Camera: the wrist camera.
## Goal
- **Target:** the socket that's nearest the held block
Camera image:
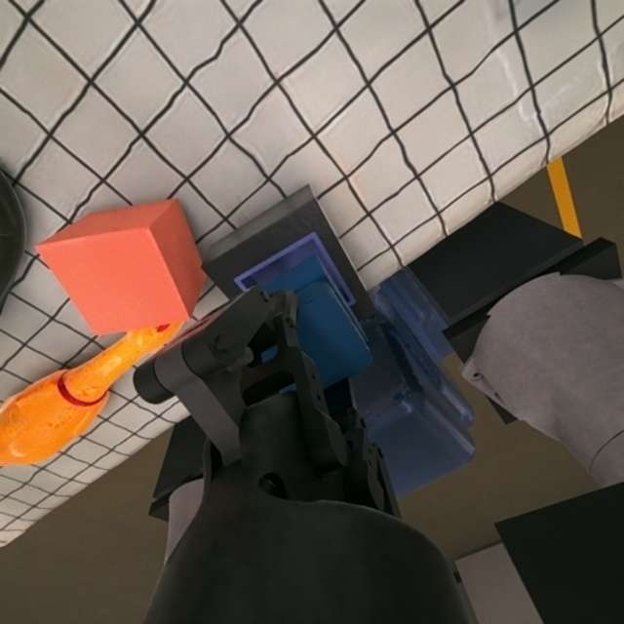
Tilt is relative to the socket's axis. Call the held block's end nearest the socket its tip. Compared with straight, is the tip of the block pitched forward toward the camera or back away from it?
The tip is pitched back away from the camera.

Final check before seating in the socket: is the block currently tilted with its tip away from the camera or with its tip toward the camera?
It is tilted with its tip 5.9° away from the camera.

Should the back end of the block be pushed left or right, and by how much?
Left, 2.2°

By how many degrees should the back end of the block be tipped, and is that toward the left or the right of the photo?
2.2°, toward the left.
